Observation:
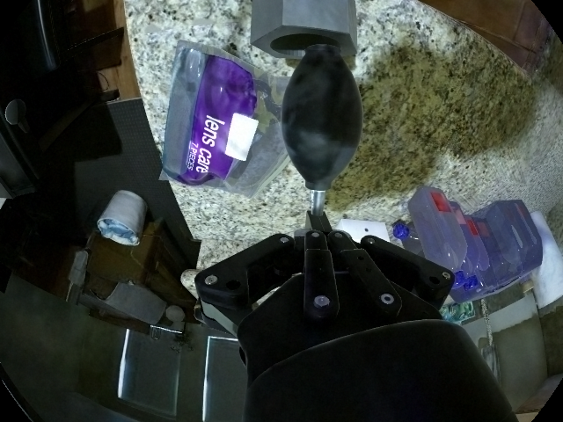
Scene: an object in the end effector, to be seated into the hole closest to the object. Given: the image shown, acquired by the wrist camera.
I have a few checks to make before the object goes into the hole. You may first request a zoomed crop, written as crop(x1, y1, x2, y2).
crop(170, 0, 430, 260)
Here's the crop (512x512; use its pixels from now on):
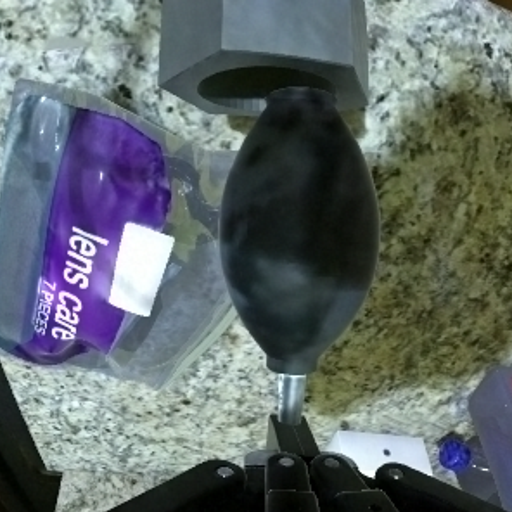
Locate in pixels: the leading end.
[301, 98]
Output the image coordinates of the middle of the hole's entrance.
[267, 92]
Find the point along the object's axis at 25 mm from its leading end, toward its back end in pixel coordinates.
[301, 166]
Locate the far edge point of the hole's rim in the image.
[269, 111]
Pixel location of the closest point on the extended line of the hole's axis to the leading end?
[267, 99]
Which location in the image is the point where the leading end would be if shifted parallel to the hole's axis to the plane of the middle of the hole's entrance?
[301, 90]
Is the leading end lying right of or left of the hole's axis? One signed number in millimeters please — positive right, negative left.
11.3
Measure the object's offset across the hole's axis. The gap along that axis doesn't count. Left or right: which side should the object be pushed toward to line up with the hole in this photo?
left
